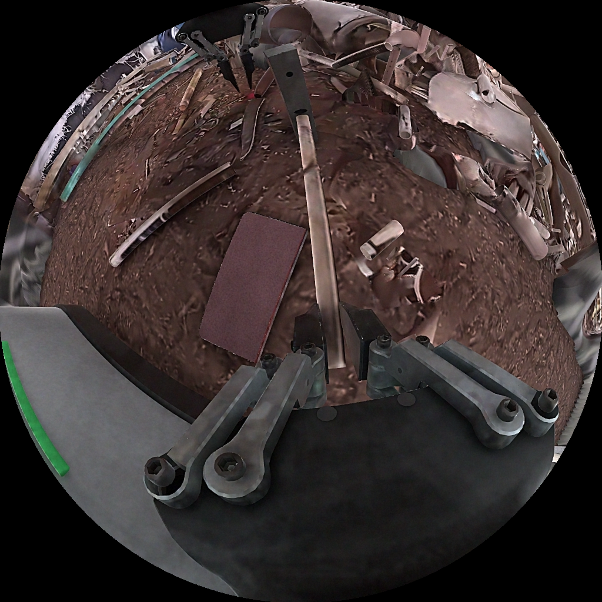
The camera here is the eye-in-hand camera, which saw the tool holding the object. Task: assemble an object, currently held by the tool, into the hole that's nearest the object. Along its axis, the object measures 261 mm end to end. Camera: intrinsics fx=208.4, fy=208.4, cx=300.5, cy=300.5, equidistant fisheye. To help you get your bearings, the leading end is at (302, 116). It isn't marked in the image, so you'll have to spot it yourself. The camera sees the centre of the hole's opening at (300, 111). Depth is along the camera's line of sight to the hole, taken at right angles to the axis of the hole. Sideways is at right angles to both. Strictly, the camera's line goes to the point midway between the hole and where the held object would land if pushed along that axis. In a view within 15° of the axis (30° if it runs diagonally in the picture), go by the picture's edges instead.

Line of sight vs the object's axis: 27 deg
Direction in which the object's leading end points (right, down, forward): [-0.07, -0.97, 0.22]
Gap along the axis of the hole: 11.3 mm
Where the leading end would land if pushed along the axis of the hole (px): (299, 111)
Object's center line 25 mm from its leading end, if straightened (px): (308, 127)
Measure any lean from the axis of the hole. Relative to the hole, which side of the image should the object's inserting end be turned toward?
Left
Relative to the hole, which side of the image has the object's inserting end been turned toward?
Right
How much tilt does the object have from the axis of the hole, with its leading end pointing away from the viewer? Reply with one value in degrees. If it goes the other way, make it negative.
15
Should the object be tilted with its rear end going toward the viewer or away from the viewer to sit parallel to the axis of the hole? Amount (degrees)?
Away, 15 deg
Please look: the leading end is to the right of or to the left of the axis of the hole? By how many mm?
Left, 1.6 mm
